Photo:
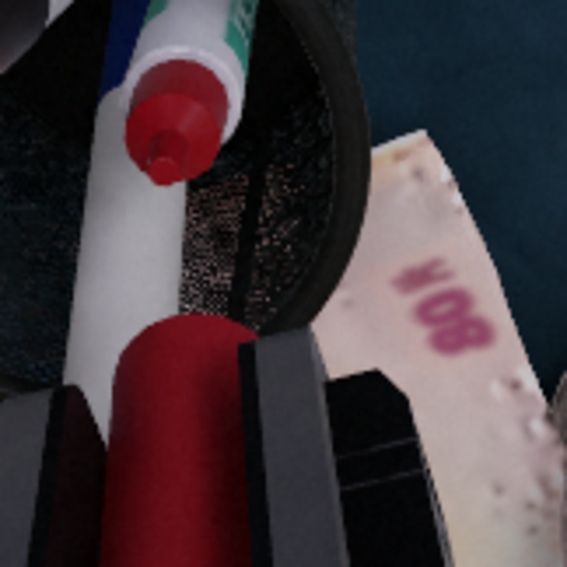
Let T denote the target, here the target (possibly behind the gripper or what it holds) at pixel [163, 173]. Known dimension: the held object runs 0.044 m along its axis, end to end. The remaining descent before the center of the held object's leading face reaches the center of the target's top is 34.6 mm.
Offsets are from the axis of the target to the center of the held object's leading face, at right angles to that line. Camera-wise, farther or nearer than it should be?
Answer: Farther
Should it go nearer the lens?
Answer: Yes
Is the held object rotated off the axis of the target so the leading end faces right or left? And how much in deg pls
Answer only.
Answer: left, 4°
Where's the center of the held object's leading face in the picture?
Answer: (197, 387)
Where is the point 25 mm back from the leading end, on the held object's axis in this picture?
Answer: (189, 530)
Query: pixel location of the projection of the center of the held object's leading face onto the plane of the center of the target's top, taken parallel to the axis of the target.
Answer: (229, 238)
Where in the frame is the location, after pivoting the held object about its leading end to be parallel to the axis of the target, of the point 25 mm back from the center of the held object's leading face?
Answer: (166, 533)
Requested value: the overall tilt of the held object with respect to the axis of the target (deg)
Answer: 5°
